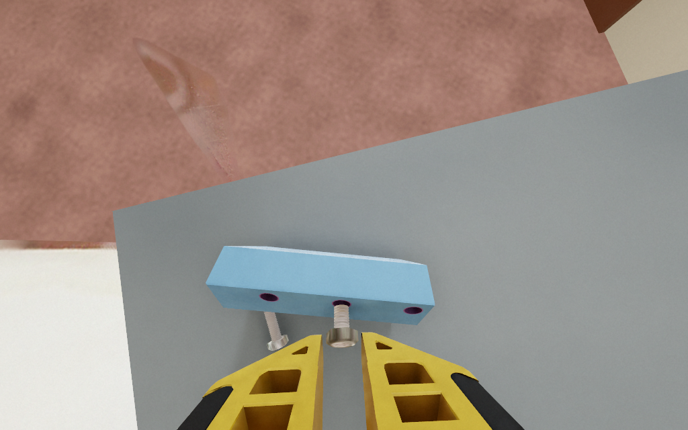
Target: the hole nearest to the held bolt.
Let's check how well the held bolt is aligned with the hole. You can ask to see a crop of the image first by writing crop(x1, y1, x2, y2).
crop(300, 260, 400, 360)
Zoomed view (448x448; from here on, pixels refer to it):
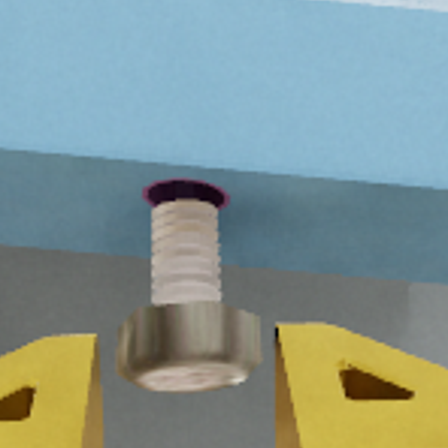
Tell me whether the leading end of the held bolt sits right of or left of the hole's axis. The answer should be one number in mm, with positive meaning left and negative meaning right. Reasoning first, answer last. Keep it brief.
Leading end at (184, 213), hole at (185, 197)
Gap along the axis ≈ 0.4 mm
Pushed straight in, it lands at (184, 208)
Its miss has a component of 0.3 px left
Scale that way ≈ 11.51 px/mm
Offset = 0.3 / 11.51 = 0.0 mm
So: 0.0
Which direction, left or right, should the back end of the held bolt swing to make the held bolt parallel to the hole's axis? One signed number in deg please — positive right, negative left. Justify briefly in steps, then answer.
Leading end at (184, 213)
10 mm back along its center line: (187, 336)
If it were straight, that would be at (176, 335)
The difference has a component of 11.5 px right
At about 12.35 px/mm, that's 11.5 / 12.35 = 0.9 mm
Its back end leans asin(0.9 / 10) = 5° that way, so its leading end points left
So: -5
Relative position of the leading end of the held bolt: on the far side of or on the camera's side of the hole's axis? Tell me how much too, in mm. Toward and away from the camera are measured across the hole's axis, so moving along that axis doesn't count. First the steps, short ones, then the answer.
Leading end at (184, 213), hole at (185, 197)
Gap along the axis ≈ 0.4 mm
Pushed straight in, it lands at (184, 208)
Its miss has a component of 11.4 px away from the camera
Scale that way ≈ 4.65 px/mm
Offset = 11.4 / 4.65 = 2.5 mm
So: 2.5 mm to the far side
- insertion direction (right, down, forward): [0.06, -0.72, 0.69]
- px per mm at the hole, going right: 11.6
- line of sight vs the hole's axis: 67°
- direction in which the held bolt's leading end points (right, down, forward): [-0.03, -0.73, 0.68]
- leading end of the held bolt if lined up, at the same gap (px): (185, 202)
